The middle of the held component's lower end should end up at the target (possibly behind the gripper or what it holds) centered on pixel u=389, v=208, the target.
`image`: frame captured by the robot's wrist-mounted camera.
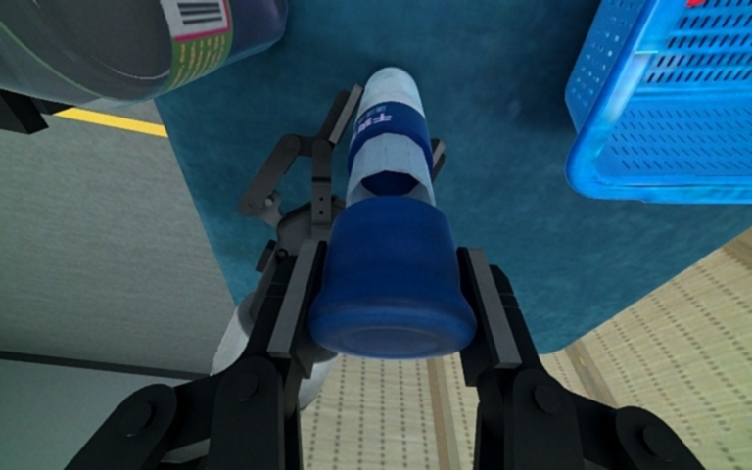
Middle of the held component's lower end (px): x=390, y=238
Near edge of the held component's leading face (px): x=391, y=195
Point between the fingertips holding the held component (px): x=390, y=269
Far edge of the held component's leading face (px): x=390, y=268
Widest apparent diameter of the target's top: 91 px
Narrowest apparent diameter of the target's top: 73 px
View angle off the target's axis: 36.6°
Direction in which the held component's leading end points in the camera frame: [0.04, -0.79, 0.61]
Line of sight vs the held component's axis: 53.3°
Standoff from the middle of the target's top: 19.5 mm
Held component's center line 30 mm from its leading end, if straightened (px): x=390, y=308
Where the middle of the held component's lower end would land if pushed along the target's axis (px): x=390, y=208

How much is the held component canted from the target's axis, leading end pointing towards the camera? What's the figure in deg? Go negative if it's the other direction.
+9.8
